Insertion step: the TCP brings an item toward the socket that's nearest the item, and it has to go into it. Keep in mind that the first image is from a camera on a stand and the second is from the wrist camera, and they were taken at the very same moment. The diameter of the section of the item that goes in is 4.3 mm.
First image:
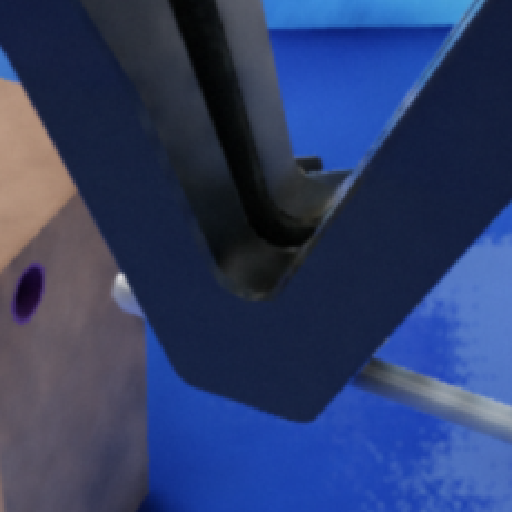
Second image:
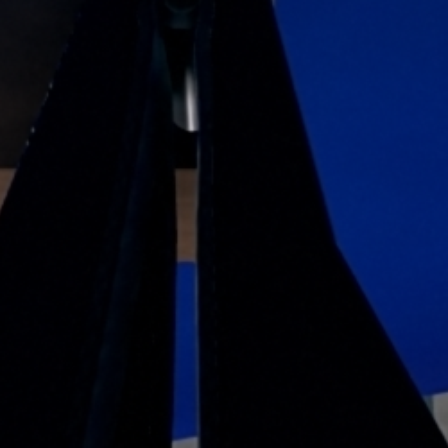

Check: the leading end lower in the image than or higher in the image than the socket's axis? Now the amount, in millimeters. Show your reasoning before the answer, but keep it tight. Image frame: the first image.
Leading end at [117, 283], socket at [28, 293]
Gap along the axis ≈ 9.5 mm
Pushed straight in, it lands at [22, 254]
Its miss has a component of 35.5 px up in the image
Scale that way ≈ 10.72 px/mm
Offset = 35.5 / 10.72 = 3.3 mm
Answer: Higher, 3.3 mm

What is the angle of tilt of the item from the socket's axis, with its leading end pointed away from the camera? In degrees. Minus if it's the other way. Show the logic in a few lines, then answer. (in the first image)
If it were straight, the item would be seen about 68° from end-on
It's seen about 71° from end-on
Its tail end leans 71 - 68 = 3° farther from the camera, so its leading end points closer to the camera
Answer: -3

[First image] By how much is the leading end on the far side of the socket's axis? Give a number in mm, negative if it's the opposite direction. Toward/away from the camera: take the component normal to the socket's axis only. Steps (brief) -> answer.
The first image: leading end at [117, 283], socket at [28, 293]
The second image: leading end at [194, 119], socket at [195, 118]
Let g be the gap along the axis, d the offset away from the first image's camera, and s the offset downward in the first image
s ≈ -3.3 mm
In the first image it looks 7.1 mm out along the axis: 0.91 g + 0.41 d + 0.01 s = 7.1
In the second image it looks -0.1 mm across the axis (right is positive): -0.65 d + 0.76 s = -0.1
Solving: g = 9.5 mm, d = -3.7 mm
Answer: -3.7
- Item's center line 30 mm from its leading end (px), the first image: [424, 394]
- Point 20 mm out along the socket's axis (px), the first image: [225, 354]
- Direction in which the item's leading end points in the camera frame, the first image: [-0.94, -0.34, 0.08]
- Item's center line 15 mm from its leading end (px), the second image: [185, 29]
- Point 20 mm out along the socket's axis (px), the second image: [183, 15]
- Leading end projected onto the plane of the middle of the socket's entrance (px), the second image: [199, 163]
